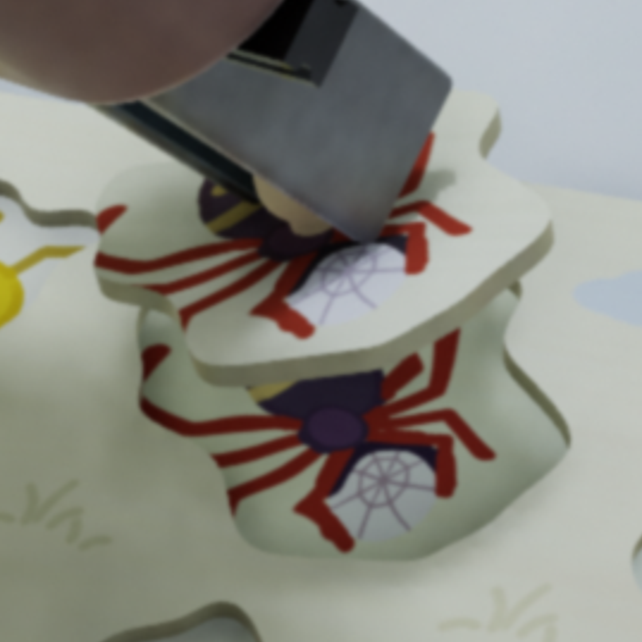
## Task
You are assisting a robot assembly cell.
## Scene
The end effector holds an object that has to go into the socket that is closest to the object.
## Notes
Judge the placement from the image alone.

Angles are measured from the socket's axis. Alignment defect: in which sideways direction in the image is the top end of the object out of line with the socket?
Left
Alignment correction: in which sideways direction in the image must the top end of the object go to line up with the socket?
Right
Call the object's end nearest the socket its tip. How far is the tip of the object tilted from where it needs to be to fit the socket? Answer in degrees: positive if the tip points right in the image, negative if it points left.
+11°
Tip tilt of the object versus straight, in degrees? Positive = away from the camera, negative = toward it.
-11°
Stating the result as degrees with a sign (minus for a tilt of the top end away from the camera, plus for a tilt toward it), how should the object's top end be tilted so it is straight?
+11°
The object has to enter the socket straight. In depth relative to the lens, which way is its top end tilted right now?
Away from the lens
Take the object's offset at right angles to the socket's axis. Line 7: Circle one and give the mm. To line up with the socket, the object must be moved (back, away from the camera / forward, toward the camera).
Back, away from the camera, 1.2 mm
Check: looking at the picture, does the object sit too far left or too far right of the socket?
Too far left
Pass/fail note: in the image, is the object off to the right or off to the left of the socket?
Off to the left
